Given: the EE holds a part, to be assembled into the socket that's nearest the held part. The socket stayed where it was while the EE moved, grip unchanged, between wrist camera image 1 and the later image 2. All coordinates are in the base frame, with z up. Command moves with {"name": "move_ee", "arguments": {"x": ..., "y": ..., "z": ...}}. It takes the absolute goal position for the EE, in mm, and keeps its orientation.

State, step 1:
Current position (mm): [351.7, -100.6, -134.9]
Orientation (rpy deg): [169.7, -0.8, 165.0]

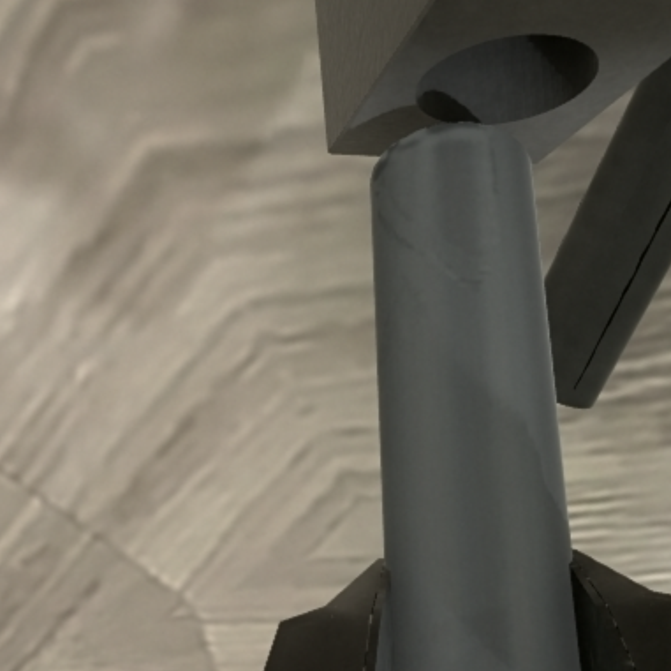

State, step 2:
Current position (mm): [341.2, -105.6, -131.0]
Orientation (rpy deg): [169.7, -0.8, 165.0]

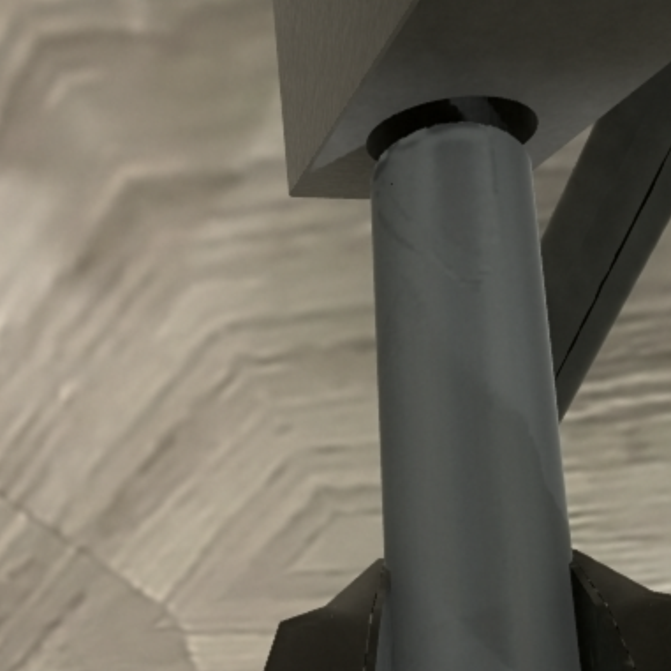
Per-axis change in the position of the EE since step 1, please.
[-10.5, -5.0, 3.9]

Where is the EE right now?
[341.2, -105.6, -131.0]
